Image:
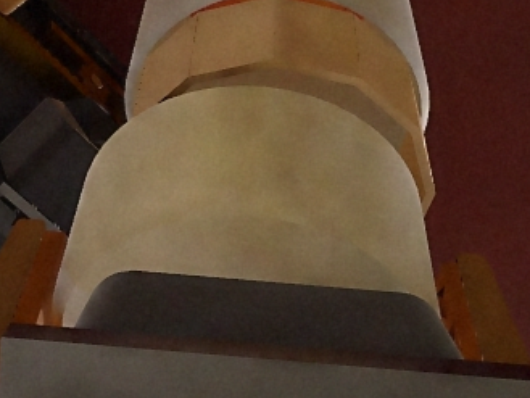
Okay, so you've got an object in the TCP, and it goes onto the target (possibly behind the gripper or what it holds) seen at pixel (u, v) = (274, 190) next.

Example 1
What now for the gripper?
Move the object 3.6 mm to the right and 4.6 mm nearer to the camera. Then slide it straight on.
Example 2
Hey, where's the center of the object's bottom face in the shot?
(249, 224)
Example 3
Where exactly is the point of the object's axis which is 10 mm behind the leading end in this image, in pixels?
(247, 274)
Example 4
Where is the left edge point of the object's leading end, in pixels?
(81, 216)
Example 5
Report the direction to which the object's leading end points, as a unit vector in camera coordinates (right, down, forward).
[0.06, -0.50, 0.86]
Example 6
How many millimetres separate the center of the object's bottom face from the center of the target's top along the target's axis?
2.5 mm
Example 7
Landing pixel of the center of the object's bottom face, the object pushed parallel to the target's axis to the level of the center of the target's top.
(250, 212)
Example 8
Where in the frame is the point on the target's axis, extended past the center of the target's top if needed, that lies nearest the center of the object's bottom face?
(274, 202)
